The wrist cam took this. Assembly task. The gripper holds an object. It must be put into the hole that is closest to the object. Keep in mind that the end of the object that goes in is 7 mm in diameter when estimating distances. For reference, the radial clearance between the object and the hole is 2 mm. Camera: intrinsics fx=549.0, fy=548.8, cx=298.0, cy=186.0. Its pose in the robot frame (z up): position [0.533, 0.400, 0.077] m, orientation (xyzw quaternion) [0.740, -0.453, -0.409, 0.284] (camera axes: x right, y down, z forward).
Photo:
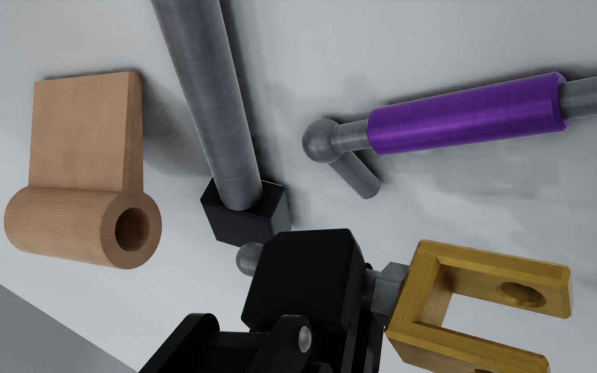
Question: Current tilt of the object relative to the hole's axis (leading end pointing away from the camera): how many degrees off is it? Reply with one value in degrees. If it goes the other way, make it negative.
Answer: 2
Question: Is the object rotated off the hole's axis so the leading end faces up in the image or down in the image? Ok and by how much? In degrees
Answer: 5° up
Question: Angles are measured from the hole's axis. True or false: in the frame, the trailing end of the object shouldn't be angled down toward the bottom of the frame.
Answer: True
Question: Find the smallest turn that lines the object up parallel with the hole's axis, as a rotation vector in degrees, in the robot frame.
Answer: [4, 4, 1]
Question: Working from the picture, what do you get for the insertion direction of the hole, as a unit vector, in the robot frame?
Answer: [-0.66, 0.76, 0.00]
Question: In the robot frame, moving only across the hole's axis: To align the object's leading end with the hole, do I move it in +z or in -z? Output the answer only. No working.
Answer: -z
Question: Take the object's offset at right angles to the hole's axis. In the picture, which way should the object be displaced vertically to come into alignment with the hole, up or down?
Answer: Up
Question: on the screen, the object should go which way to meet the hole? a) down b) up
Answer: b
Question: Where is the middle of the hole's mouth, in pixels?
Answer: (132, 229)
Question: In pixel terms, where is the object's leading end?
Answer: (239, 256)
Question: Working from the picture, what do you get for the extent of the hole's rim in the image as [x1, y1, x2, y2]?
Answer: [114, 207, 149, 251]
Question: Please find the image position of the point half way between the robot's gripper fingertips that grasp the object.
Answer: (333, 241)
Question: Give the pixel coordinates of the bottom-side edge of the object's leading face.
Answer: (237, 269)
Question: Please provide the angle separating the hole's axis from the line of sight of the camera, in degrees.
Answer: 42
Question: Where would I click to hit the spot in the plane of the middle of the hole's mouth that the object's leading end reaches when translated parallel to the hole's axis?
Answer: (130, 241)
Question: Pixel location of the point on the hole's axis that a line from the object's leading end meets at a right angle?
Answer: (242, 242)
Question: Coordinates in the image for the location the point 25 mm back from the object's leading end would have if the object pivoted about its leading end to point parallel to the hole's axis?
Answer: (345, 270)
